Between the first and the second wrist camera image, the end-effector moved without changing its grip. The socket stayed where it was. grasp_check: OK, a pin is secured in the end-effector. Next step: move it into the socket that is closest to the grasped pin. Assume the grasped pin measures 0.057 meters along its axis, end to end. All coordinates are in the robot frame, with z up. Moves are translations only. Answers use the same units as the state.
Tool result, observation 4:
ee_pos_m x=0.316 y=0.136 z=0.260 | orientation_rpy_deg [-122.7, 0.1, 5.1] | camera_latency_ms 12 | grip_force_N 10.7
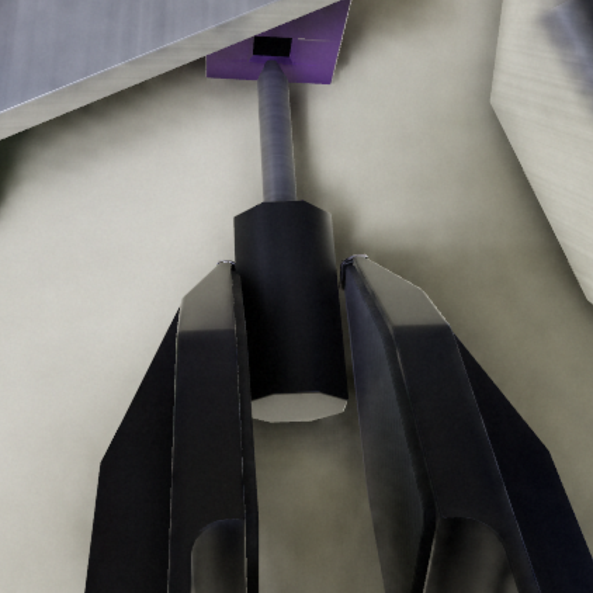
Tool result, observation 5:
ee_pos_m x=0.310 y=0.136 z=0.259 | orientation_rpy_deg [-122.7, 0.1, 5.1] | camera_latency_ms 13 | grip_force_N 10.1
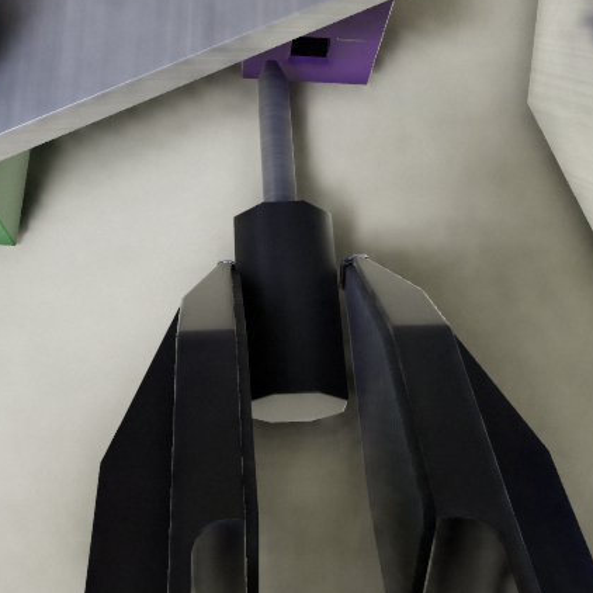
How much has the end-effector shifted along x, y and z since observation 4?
x=-0.006 y=0.000 z=-0.001
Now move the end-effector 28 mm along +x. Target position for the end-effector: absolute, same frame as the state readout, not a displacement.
x=0.338 y=0.136 z=0.259
